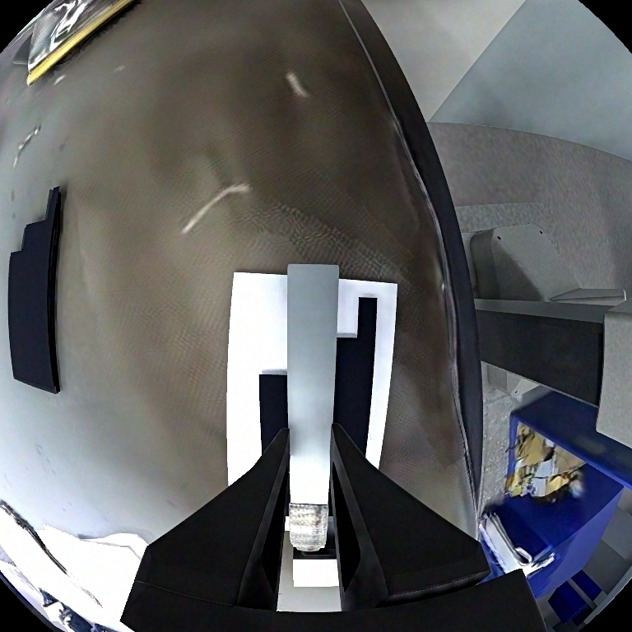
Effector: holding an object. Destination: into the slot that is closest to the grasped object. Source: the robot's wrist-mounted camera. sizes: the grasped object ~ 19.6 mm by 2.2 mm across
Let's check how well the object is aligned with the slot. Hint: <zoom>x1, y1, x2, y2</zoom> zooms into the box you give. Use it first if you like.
<zoom>230, 450, 360, 580</zoom>
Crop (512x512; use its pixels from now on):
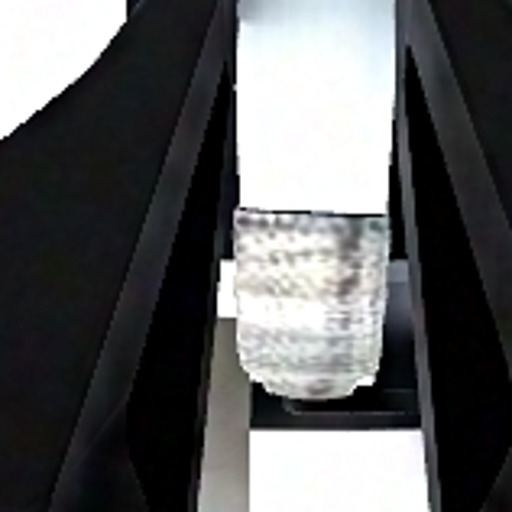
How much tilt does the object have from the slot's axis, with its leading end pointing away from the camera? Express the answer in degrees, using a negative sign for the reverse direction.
+6.1
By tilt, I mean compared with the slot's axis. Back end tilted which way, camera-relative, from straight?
Toward the camera.
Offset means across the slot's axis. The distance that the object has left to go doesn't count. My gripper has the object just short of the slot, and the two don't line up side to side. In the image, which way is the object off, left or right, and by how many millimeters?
Left, 8.2 mm
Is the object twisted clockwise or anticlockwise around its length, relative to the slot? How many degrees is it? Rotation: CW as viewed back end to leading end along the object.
clockwise, 3.3°
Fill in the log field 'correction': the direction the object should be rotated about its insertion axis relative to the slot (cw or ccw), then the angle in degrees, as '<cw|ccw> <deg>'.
ccw 3.3
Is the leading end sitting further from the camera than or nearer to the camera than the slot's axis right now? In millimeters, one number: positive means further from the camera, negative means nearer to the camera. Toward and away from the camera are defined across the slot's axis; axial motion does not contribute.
-0.8
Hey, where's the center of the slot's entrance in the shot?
[366, 402]
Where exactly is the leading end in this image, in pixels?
[309, 394]
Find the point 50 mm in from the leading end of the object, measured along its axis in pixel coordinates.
[312, 175]
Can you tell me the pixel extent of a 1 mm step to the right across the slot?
7.0
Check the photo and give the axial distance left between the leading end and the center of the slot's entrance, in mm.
2.6 mm
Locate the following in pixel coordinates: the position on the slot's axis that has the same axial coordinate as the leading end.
[367, 392]
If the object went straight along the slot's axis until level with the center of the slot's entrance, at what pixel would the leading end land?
[308, 404]
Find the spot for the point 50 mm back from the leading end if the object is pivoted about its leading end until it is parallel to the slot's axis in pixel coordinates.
[314, 147]
